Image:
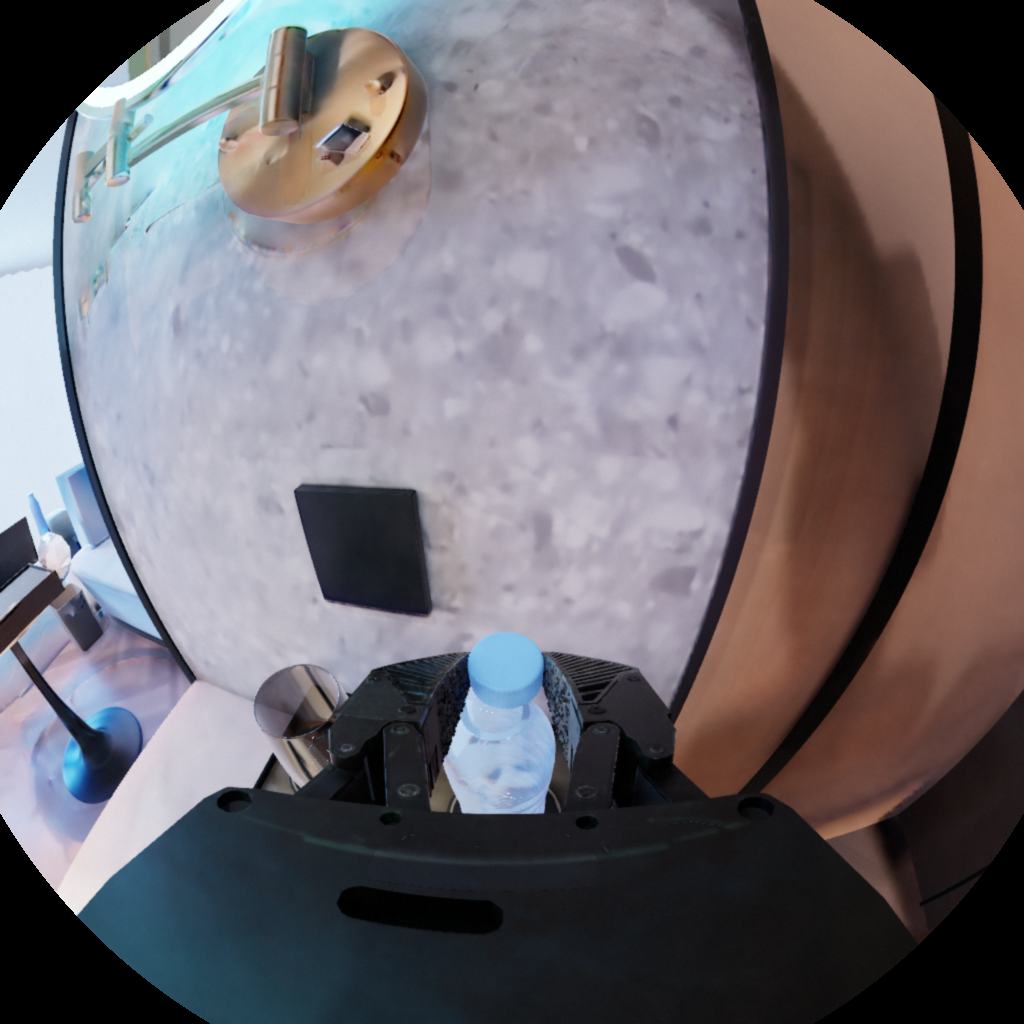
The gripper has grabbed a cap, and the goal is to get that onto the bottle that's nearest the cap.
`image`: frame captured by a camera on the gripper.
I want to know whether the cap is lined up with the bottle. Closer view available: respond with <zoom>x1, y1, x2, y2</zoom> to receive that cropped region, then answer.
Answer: <zoom>450, 620, 600, 770</zoom>
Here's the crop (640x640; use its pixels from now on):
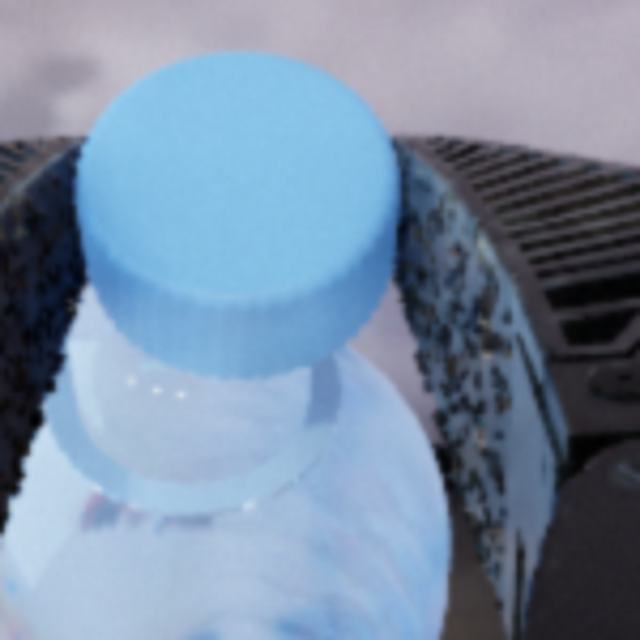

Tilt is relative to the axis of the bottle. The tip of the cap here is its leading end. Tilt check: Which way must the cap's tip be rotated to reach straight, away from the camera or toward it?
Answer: The tip must be rotated 6° toward the camera.

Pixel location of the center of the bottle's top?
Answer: (188, 335)

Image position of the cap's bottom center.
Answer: (240, 248)

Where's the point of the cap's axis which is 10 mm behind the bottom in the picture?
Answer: (237, 192)

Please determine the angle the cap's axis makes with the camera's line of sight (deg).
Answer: 33°

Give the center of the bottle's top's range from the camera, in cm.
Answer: 18.8 cm

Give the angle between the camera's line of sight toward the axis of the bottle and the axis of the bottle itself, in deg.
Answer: 36°

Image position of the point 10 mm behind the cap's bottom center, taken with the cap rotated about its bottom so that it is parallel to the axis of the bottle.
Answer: (238, 183)
